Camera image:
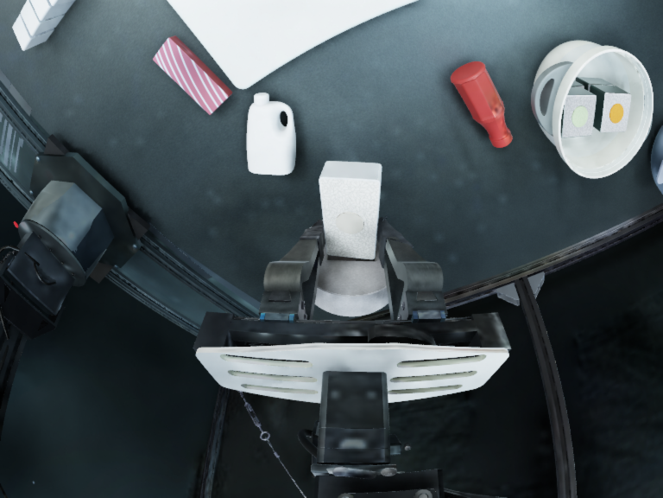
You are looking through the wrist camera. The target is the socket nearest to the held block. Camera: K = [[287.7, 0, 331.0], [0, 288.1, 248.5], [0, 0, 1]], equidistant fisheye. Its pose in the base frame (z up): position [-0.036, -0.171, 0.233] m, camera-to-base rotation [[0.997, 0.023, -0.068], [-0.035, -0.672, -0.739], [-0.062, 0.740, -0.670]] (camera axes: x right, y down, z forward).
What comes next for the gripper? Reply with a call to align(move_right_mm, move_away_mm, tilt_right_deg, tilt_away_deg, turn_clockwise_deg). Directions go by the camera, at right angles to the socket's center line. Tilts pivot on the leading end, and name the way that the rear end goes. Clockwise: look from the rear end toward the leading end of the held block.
align(-0.5, -0.1, 1, 0, -7)

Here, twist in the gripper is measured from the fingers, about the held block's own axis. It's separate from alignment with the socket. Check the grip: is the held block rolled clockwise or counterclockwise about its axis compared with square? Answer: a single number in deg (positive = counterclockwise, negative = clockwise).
-8

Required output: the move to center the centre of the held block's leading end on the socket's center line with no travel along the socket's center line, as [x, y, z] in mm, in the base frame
[-0.5, 0.0, 0.1]

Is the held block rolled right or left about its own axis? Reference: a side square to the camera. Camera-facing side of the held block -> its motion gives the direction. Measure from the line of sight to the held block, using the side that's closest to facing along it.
left

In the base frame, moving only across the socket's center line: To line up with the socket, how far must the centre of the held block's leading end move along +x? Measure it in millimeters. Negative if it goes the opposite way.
-0.5

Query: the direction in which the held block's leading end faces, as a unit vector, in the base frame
[0.01, -1.00, 0.01]

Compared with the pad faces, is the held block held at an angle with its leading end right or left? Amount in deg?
2° right

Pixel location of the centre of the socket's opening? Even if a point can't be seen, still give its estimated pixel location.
(351, 249)

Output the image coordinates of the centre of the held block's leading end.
(352, 248)

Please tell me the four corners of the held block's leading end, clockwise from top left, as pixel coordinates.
(331, 236), (376, 240), (374, 260), (326, 255)

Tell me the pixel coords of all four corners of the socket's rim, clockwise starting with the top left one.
(327, 238), (375, 239), (377, 261), (325, 260)

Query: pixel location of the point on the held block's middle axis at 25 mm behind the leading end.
(352, 224)

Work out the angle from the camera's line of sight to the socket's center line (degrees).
42

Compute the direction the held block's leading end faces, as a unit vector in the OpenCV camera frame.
[0.05, 0.68, 0.73]

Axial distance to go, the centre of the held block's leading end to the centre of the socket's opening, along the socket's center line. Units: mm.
1.8 mm

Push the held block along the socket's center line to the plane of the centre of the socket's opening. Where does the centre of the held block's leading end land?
(352, 249)

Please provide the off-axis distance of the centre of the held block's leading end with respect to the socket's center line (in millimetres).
0.5
